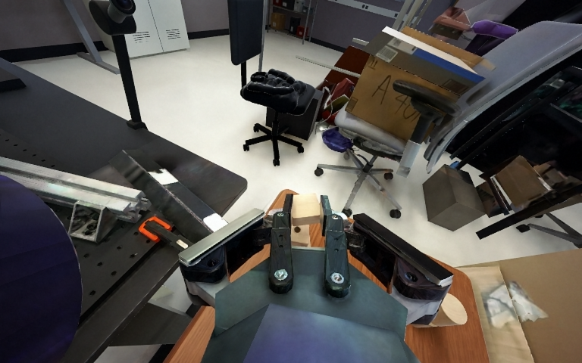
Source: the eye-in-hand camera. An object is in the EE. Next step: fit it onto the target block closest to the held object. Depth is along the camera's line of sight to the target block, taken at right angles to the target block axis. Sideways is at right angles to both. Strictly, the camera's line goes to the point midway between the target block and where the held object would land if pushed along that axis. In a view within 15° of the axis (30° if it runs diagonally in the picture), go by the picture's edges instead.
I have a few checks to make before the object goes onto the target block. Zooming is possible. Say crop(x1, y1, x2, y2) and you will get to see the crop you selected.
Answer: crop(240, 170, 340, 270)
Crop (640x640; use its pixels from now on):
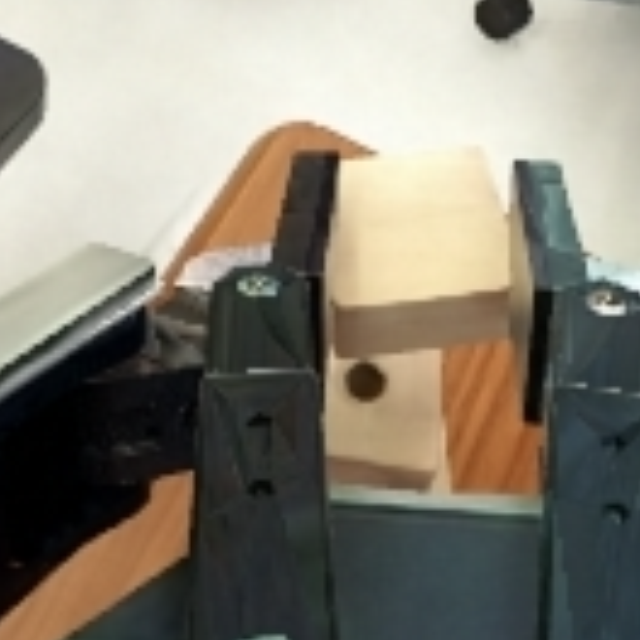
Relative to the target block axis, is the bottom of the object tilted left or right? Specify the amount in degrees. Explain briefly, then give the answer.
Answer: Bottom at [408, 276]
10 mm back along its center line: [411, 238]
If it were straight, that would be at [422, 243]
The difference has a component of 12.7 px left
At about 6.35 px/mm, that's 12.7 / 6.35 = 2.0 mm
Its upper end leans asin(2.0 / 10) = 12° that way, so its bottom points right
Final answer: right, 12°
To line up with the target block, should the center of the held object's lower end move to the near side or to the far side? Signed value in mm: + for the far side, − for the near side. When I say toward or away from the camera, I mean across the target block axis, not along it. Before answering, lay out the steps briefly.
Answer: Bottom at [408, 276], target block at [365, 380]
Gap along the axis ≈ 34.8 mm
Pushed straight on, it lands at [367, 373]
Its miss has a component of 7.3 px to the far side
Scale that way ≈ 4.8 px/mm
Offset = 7.3 / 4.8 = 1.5 mm
Final answer: -1.5
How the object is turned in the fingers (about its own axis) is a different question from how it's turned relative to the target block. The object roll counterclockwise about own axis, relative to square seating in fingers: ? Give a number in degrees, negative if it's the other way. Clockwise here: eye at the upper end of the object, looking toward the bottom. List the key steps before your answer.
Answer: Across its bottom, its midline runs from [319, 287] to [497, 264]
Square in the fingers, that would run from [318, 271] to [500, 280]
So it's rolled about 12° counterclockwise
Final answer: 12
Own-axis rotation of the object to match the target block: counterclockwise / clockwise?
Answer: clockwise
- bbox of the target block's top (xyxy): [278, 296, 444, 472]
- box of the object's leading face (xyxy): [307, 197, 520, 365]
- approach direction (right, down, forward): [-0.17, 0.65, 0.74]
